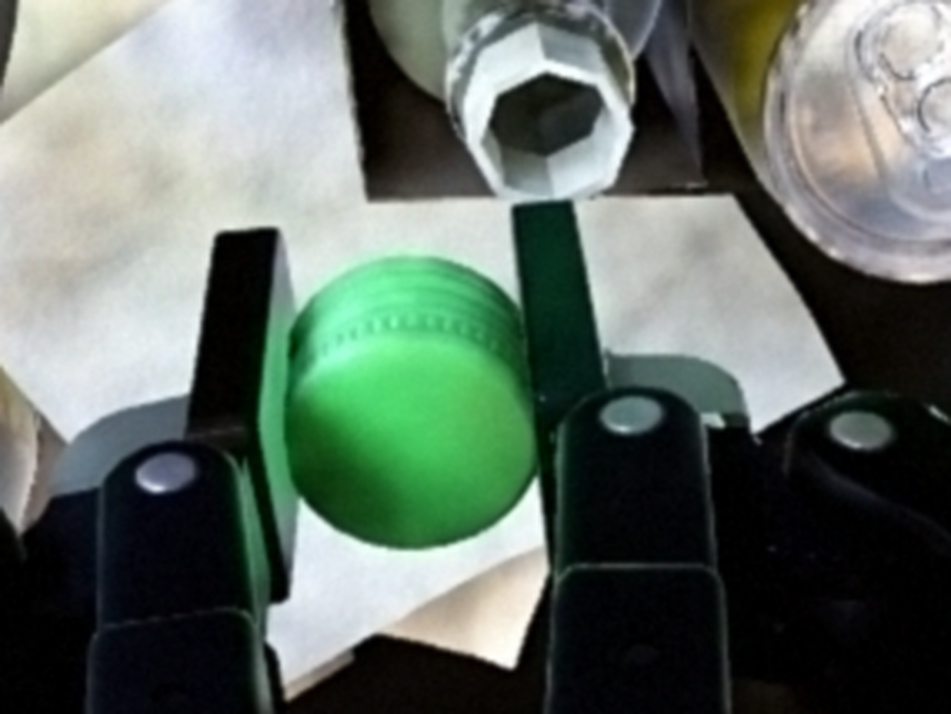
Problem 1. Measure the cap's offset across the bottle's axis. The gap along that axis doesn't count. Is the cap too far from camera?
Yes
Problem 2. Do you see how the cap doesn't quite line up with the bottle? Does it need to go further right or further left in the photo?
It needs to go further right.
